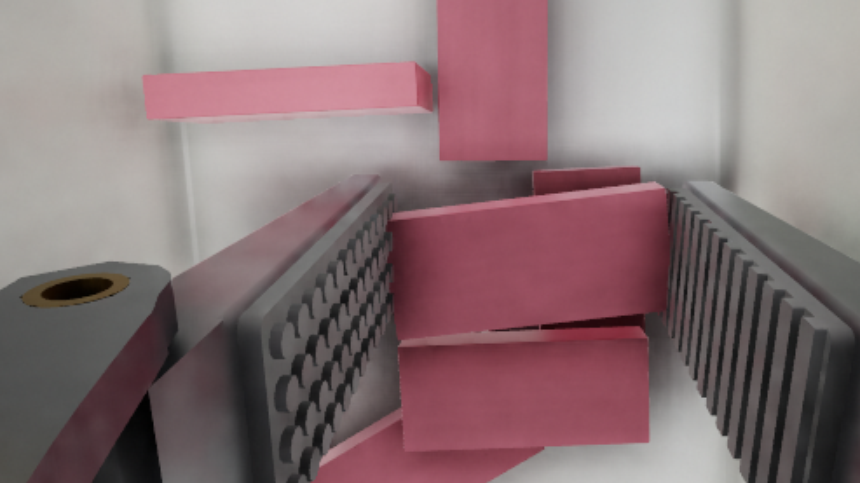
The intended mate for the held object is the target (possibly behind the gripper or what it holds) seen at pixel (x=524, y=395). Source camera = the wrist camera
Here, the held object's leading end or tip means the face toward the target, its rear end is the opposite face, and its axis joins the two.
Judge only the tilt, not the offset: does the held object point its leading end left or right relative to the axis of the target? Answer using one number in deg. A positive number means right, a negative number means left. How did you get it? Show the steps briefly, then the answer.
Leading end at (527, 254)
10 mm back along its center line: (528, 271)
If it were straight, that would be at (528, 266)
The difference has a component of 0.8 px left
At about 6.46 px/mm, that's 0.8 / 6.46 = 0.1 mm
Its rear end leans asin(0.1 / 10) = 1° that way, so its leading end points right
Answer: +1
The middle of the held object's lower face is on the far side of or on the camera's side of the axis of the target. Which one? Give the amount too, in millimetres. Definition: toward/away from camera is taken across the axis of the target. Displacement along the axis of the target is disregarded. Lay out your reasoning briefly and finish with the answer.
Leading end at (527, 254), target at (524, 395)
Gap along the axis ≈ 3.8 mm
Pushed straight on, it lands at (526, 251)
Its miss has a component of 143.9 px towards the camera
Scale that way ≈ 5.43 px/mm
Offset = 143.9 / 5.43 = 26.5 mm
Answer: 26.5 mm to the camera's side
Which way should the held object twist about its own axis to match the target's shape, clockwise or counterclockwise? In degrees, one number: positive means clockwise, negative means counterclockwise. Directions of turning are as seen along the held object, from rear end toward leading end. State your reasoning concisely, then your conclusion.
Across its leading end, its midline runs from (396, 270) to (660, 239)
Matched to the target, that would run from (395, 259) to (660, 250)
So it's rolled about 5° counterclockwise
Answer: +5
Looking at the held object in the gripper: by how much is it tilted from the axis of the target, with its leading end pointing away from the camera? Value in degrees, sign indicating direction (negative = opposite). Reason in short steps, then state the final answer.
If it were straight, the held object would be seen about 10° from end-on
It's seen about 15° from end-on
Its rear end leans 15 - 10 = 5° away from the camera, so its leading end points towards the camera
Answer: -5
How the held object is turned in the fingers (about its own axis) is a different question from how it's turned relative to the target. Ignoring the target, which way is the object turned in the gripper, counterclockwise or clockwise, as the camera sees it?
It's turned counterclockwise in the gripper.
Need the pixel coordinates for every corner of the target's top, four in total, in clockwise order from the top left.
(395, 345), (649, 336), (651, 444), (402, 453)
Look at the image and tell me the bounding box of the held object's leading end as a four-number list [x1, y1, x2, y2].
[387, 181, 664, 324]
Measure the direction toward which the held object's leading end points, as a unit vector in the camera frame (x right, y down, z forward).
[0.01, -0.19, 0.98]
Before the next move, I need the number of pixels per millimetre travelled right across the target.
5.5
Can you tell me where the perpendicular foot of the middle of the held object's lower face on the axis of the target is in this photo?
(524, 404)
